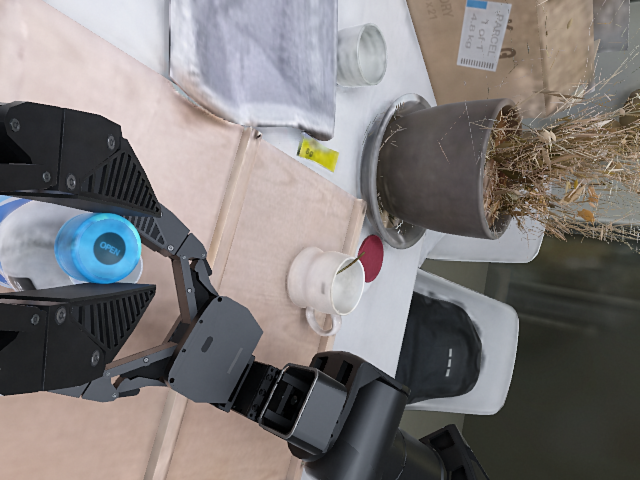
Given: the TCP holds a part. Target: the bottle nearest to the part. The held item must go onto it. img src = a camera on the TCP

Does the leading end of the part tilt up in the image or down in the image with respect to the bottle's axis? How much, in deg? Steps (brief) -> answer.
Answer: Leading end at (91, 247)
10 mm back along its center line: (101, 247)
If it were straight, that would be at (102, 250)
The difference has a component of 2.2 px up in the image
At about 2.34 px/mm, that's 2.2 / 2.34 = 0.9 mm
Its back end leans asin(0.9 / 10) = 5° that way, so its leading end points down in the image
Answer: 5 deg down
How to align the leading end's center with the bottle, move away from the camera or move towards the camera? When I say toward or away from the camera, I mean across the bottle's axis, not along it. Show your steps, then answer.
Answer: Leading end at (91, 247), bottle at (119, 268)
Gap along the axis ≈ 4.2 mm
Pushed straight on, it lands at (86, 245)
Its miss has a component of 38.9 px towards the camera
Scale that way ≈ 2.04 px/mm
Offset = 38.9 / 2.04 = 19.1 mm
Answer: Away
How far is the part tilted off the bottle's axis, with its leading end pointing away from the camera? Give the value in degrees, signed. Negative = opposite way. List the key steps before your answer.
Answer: Leading end at (91, 247)
10 mm back along its center line: (101, 247)
If it were straight, that would be at (102, 250)
The difference has a component of 1.2 px towards the camera
At about 2.22 px/mm, that's 1.2 / 2.22 = 0.5 mm
Its back end leans asin(0.5 / 10) = 3° that way, so its leading end points away from the camera
Answer: 3
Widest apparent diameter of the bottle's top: 53 px
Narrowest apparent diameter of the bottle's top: 47 px
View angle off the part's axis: 25 deg
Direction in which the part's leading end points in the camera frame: [-0.79, -0.02, 0.62]
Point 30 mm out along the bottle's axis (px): (154, 279)
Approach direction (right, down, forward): [-0.79, -0.13, 0.59]
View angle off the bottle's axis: 31 deg
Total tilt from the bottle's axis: 6 deg
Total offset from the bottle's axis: 19.8 mm
